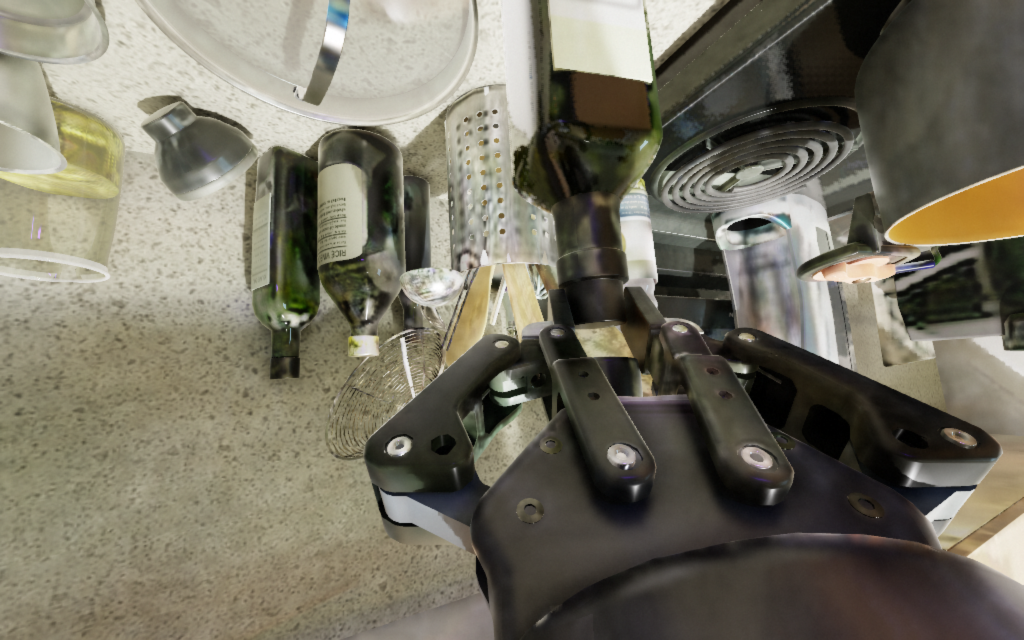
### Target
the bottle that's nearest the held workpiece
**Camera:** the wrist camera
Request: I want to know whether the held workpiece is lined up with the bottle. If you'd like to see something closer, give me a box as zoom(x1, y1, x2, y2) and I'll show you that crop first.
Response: zoom(540, 260, 680, 400)
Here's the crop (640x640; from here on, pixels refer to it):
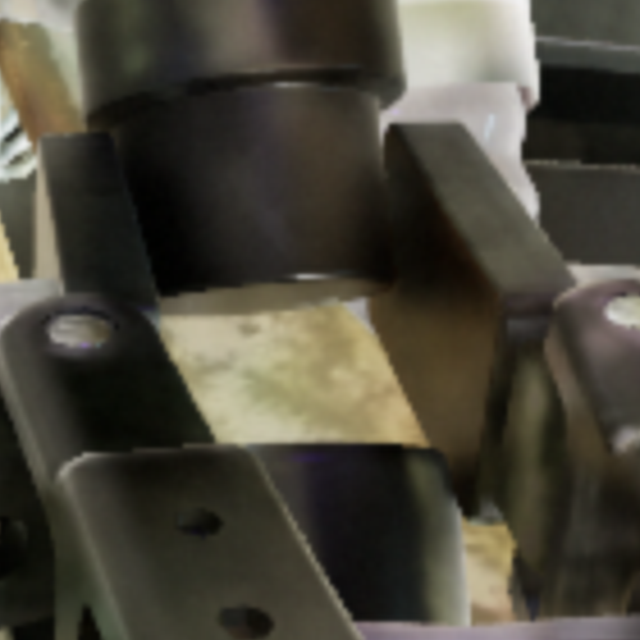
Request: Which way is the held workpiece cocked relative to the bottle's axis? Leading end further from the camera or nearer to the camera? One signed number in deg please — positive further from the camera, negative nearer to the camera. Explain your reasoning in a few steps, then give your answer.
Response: If it were straight, the held workpiece would be seen about 88° from end-on
It's seen about 83° from end-on
Its rear end leans 88 - 83 = 5° nearer to the camera, so its leading end points further from the camera
Answer: 5
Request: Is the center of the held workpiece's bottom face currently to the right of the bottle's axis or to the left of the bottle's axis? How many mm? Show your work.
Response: Leading end at (277, 462), bottle at (260, 300)
Gap along the axis ≈ 15.2 mm
Pushed straight on, it lands at (260, 292)
Its miss has a component of 0.0 px to the left
Scale that way ≈ 11.17 px/mm
Offset = 0.0 / 11.17 = 0.0 mm
Answer: 0.0 mm
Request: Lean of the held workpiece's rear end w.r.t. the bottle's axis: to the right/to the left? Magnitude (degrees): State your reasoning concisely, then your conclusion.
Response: Leading end at (277, 462)
10 mm back along its center line: (284, 576)
If it were straight, that would be at (288, 576)
The difference has a component of 3.7 px to the left
At about 11.68 px/mm, that's 3.7 / 11.68 = 0.3 mm
Its rear end leans asin(0.3 / 10) = 2° that way, so its leading end points to the right
Answer: left, 2°
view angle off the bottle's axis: 83°
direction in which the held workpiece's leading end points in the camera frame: [-0.01, -0.97, 0.23]
